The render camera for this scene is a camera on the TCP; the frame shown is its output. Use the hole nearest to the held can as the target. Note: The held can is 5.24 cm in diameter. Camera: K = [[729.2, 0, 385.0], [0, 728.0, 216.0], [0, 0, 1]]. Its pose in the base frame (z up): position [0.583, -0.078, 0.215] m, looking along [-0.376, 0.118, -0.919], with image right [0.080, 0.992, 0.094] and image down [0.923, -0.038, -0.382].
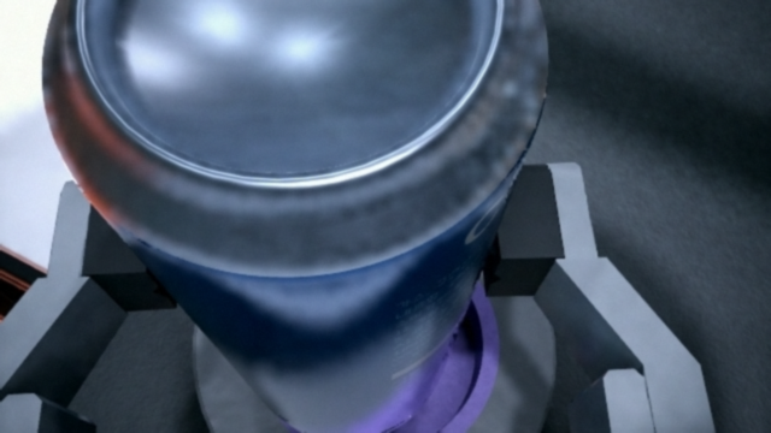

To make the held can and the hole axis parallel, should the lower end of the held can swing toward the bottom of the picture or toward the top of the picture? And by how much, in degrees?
1° up
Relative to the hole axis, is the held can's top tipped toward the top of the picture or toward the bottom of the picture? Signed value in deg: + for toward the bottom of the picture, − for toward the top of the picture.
-1
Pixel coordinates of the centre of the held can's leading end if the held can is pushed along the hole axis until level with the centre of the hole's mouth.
(346, 343)
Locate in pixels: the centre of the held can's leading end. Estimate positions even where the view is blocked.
(347, 340)
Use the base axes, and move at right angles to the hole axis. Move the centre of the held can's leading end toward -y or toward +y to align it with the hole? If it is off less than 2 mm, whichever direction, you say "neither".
+y
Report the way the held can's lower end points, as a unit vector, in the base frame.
[0.03, 0.08, -1.00]
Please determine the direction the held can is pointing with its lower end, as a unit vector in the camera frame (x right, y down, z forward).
[-0.01, 0.40, 0.92]
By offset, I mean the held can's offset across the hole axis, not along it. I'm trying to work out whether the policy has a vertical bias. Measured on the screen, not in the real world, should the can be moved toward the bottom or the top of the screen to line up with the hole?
Top
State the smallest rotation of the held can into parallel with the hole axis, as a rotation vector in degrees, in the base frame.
[-5, 2, 0]
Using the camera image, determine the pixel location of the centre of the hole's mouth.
(378, 338)
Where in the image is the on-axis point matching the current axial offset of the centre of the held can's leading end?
(379, 335)
